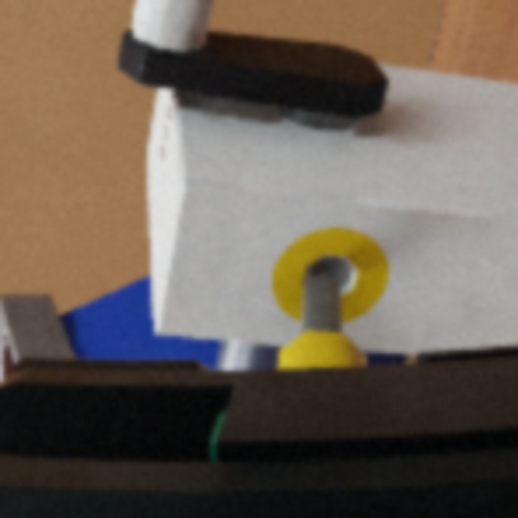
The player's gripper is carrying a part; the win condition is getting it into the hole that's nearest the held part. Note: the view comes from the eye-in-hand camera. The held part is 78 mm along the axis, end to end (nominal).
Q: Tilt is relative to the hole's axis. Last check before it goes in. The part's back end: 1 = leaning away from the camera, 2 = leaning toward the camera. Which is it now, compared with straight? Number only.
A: 2
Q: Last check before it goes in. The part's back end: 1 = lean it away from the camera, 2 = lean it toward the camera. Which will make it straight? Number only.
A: 1
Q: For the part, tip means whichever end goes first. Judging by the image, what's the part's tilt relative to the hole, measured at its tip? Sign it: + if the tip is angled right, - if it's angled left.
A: 8°
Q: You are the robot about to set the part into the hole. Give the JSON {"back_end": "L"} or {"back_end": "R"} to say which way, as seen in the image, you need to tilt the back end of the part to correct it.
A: {"back_end": "R"}
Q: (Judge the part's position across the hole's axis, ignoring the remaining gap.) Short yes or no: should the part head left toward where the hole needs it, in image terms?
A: No
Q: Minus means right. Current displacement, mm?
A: 2.0 mm
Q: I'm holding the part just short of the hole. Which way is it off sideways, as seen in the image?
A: Left.
